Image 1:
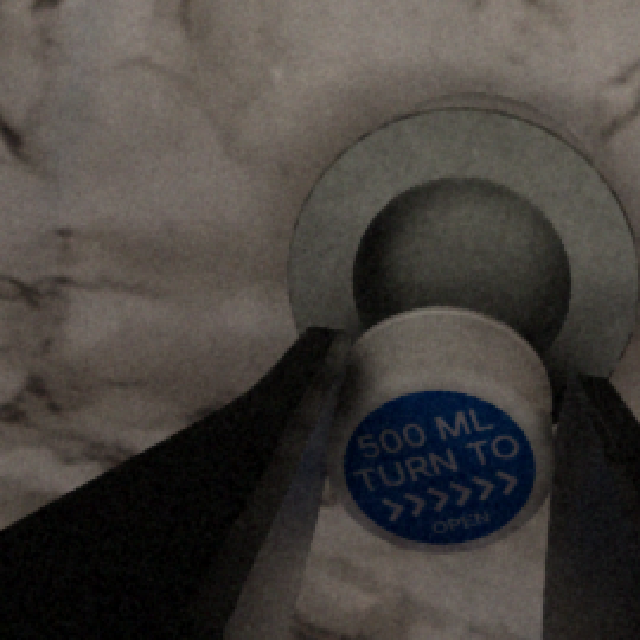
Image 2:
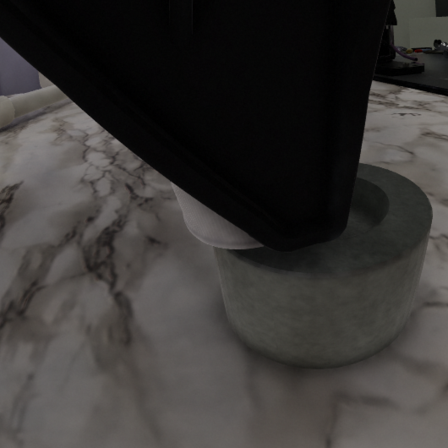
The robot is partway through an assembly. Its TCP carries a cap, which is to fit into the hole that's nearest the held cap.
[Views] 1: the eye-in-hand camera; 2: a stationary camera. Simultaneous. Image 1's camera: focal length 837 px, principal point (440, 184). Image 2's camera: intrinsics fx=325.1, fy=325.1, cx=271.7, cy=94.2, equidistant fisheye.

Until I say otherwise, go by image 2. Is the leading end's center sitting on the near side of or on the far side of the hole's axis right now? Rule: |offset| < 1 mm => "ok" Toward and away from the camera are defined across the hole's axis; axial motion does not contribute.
near side

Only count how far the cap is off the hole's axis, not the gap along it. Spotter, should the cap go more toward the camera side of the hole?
No

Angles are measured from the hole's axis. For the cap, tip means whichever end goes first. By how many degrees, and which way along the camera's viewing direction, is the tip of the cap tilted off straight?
9° away from the camera

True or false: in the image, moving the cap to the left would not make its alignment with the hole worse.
False

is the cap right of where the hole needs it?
no

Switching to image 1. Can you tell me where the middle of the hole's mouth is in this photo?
(460, 285)

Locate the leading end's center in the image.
(442, 399)

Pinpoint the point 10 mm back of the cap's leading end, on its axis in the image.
(440, 445)

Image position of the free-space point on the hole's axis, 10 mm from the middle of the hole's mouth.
(455, 306)

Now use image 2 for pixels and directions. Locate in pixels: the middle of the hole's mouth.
(320, 201)

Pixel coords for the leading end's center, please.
(254, 197)

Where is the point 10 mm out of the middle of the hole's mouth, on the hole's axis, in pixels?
(320, 162)

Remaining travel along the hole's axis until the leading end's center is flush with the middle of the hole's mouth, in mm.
5.1 mm

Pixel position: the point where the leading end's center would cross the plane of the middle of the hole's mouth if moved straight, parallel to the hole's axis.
(256, 217)

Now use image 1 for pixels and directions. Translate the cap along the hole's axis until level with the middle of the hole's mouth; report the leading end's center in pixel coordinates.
(445, 385)
